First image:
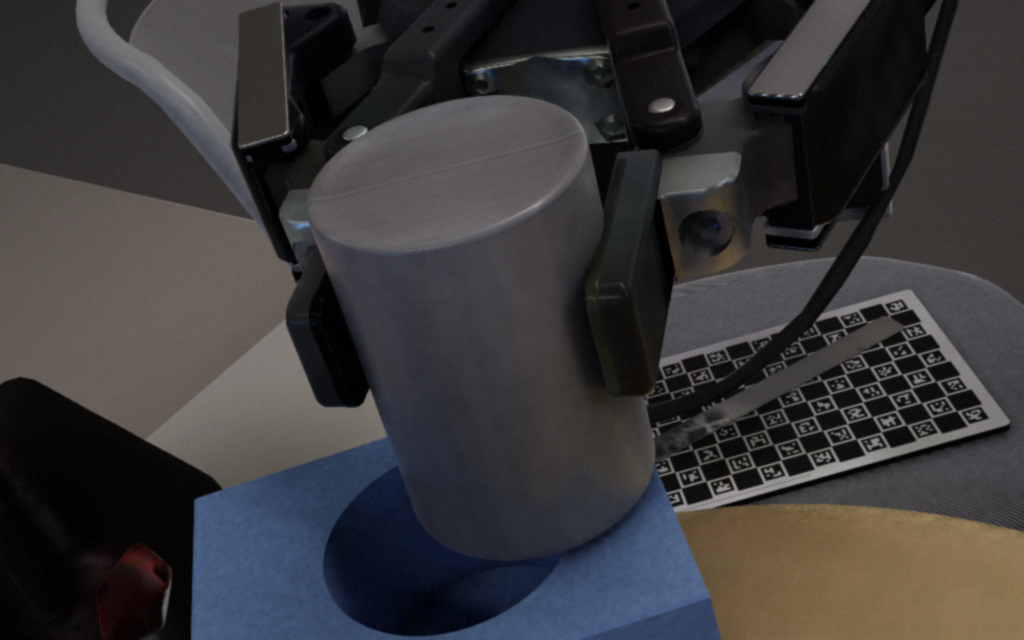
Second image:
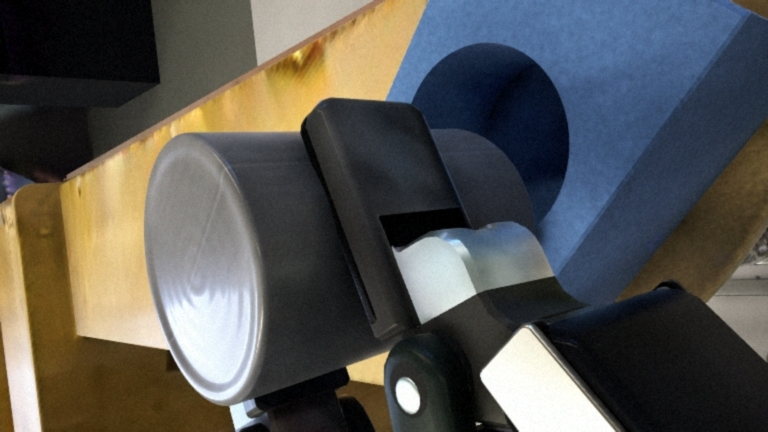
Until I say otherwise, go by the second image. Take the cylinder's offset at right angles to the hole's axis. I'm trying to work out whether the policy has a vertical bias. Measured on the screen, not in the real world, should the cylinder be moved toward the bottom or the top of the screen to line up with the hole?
Top
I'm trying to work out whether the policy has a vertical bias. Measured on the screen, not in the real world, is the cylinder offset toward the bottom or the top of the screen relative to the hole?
Bottom
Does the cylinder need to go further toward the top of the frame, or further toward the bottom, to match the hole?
Further toward the top
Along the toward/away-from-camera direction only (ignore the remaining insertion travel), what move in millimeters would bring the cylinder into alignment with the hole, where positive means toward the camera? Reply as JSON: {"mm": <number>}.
{"mm": 6}
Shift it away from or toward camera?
Toward
